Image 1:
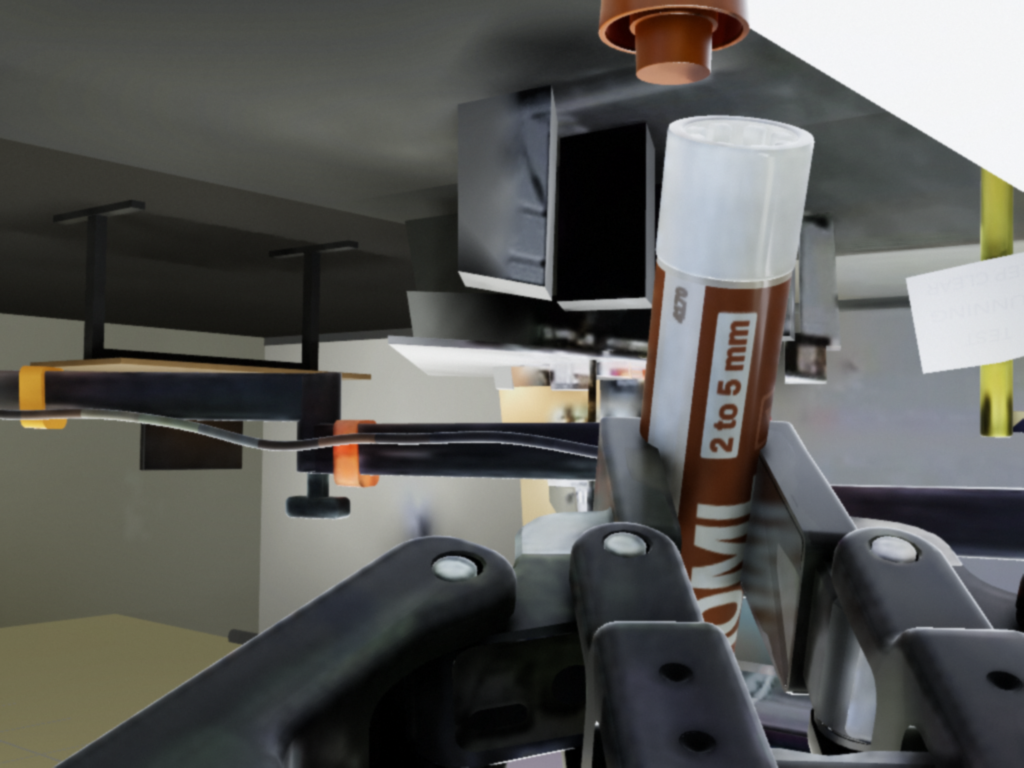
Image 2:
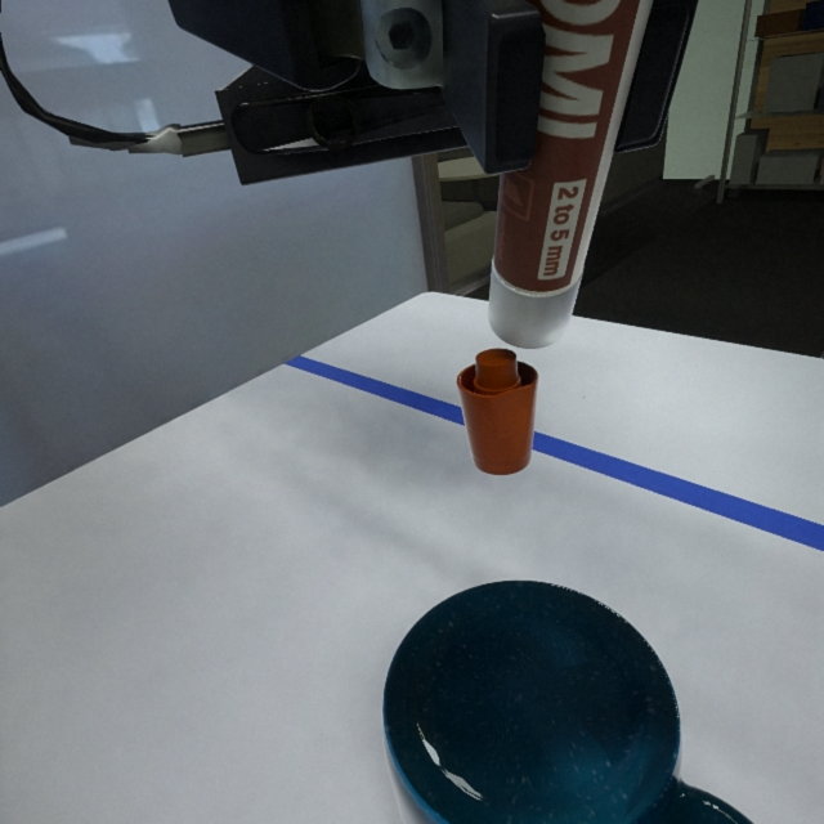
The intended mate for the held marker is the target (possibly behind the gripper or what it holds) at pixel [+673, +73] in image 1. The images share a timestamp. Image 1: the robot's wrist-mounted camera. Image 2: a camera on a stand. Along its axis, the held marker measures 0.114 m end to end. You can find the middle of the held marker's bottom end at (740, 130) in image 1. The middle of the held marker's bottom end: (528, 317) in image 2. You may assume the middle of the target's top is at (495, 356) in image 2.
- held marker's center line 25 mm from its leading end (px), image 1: (717, 319)
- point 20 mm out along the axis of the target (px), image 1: (672, 233)
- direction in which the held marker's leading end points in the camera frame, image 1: [0.04, -0.90, -0.43]
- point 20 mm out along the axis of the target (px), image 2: (491, 269)
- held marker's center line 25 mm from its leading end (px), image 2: (543, 228)
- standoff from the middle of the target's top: 7.4 mm
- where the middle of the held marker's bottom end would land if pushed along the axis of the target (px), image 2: (528, 348)
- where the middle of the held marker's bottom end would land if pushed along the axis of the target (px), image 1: (741, 71)
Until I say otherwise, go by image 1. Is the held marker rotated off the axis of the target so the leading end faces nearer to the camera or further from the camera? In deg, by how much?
nearer, 27°
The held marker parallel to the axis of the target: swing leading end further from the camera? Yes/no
yes
